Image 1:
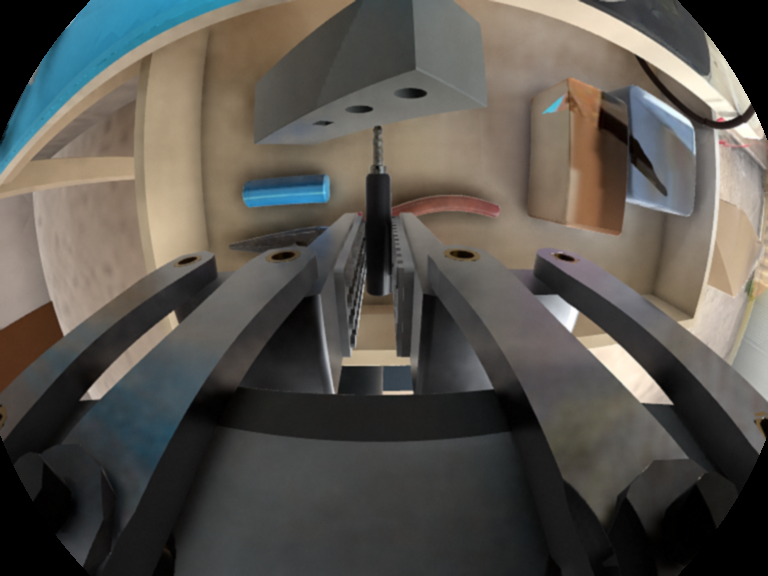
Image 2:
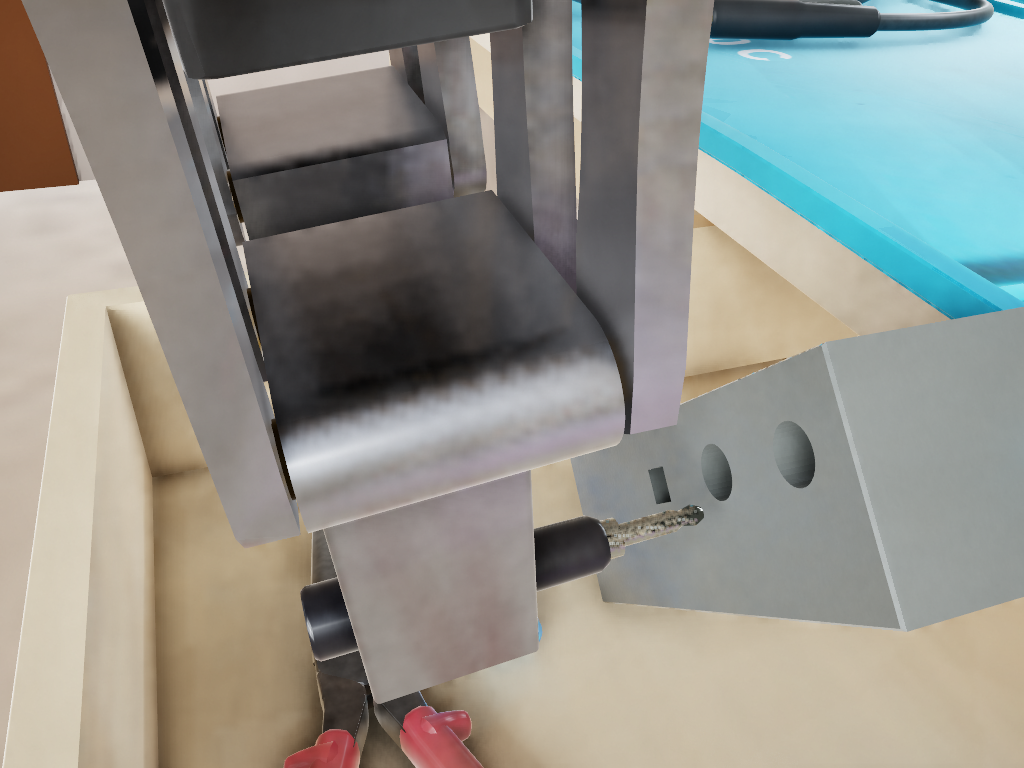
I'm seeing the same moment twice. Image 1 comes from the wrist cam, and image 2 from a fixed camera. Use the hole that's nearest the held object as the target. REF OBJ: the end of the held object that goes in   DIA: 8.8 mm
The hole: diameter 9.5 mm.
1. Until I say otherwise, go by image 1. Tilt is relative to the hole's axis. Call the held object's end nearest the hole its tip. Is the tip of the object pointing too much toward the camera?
Yes

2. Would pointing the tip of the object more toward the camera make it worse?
Yes

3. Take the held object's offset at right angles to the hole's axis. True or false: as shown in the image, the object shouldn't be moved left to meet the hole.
False

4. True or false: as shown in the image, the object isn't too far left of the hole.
True

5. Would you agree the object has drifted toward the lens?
No

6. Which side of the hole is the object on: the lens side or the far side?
the far side

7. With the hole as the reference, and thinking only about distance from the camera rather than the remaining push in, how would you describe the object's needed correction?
Closer to the camera
